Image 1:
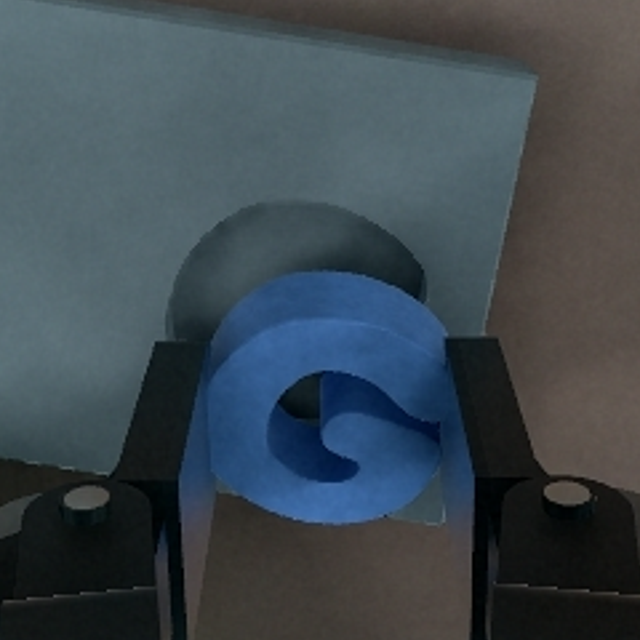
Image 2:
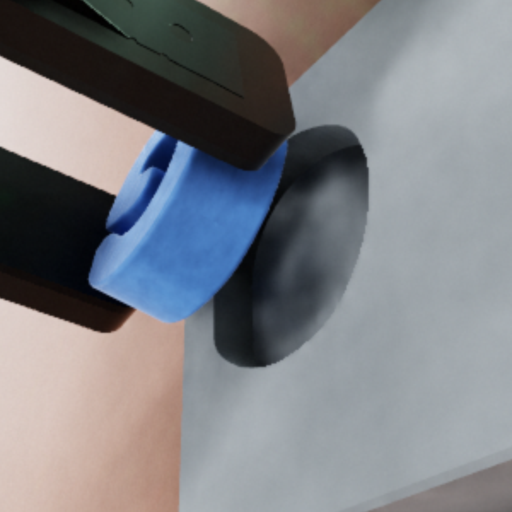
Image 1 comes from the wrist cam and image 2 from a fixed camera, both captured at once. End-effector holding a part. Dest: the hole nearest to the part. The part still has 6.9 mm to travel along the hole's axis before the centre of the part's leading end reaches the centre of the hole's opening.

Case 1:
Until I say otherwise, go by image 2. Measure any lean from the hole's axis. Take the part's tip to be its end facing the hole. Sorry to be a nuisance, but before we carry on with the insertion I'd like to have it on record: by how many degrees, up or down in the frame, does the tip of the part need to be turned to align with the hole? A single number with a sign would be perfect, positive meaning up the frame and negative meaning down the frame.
+7°
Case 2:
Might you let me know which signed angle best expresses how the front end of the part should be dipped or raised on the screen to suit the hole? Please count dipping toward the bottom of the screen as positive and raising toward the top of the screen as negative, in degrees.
-7°
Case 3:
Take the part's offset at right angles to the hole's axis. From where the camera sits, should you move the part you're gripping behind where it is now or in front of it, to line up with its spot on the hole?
In front
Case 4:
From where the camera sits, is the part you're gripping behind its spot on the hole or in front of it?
Behind
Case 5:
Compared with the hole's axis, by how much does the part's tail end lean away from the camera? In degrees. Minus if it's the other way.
+9
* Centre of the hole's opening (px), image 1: [296, 319]
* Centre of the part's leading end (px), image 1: [326, 368]
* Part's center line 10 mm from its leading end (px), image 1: [327, 413]
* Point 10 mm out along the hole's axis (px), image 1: [294, 346]
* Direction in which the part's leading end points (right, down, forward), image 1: [0.02, -0.47, 0.88]
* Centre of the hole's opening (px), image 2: [281, 245]
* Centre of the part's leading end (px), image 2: [220, 223]
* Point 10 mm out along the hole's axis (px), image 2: [221, 221]
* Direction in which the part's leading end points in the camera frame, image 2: [0.84, 0.48, 0.27]
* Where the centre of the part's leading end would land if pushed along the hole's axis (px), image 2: [260, 239]
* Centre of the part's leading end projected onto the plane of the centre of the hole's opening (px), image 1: [326, 349]
